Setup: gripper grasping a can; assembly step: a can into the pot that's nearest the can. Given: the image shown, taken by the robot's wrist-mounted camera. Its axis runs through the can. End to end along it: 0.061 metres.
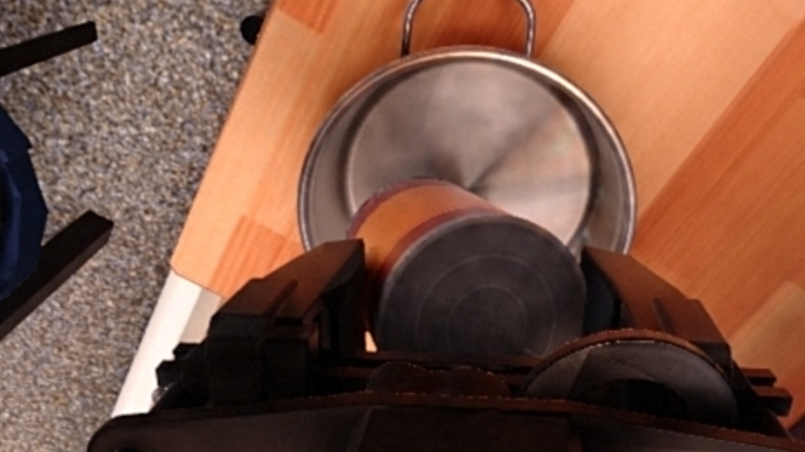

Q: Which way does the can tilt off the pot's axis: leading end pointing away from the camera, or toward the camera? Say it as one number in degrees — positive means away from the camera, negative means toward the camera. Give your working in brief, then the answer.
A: Leading end at (420, 255)
50 mm back along its center line: (471, 309)
If it were straight, that would be at (400, 362)
The difference has a component of 51.8 px toward the camera
At about 3.83 px/mm, that's 51.8 / 3.83 = 13.5 mm
Its tail end leans asin(13.5 / 50) = 16° that way, so its leading end points away from the camera
Answer: +16

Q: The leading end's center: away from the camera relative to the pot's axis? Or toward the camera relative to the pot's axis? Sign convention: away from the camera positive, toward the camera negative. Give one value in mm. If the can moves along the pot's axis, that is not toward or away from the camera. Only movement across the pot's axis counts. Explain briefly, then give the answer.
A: Leading end at (420, 255), pot at (465, 225)
Gap along the axis ≈ 10.1 mm
Pushed straight in, it lands at (423, 239)
Its miss has a component of 19.1 px away from the camera
Scale that way ≈ 3.09 px/mm
Offset = 19.1 / 3.09 = 6.2 mm
Answer: +6.2

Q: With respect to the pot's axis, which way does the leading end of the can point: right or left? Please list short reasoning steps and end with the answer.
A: Leading end at (420, 255)
50 mm back along its center line: (471, 309)
If it were straight, that would be at (400, 362)
The difference has a component of 62.8 px right
At about 4.65 px/mm, that's 62.8 / 4.65 = 13.5 mm
Its tail end leans asin(13.5 / 50) = 16° that way, so its leading end points left
Answer: Left

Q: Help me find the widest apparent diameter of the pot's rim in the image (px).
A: 320 px

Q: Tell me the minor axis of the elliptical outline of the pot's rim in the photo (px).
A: 292 px

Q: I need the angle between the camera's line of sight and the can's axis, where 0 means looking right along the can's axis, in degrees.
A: 18°

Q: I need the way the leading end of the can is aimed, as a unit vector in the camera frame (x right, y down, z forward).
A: [-0.26, -0.28, 0.92]

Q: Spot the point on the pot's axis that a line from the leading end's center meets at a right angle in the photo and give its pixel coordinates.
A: (464, 241)

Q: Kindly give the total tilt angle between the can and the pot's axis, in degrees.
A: 22°
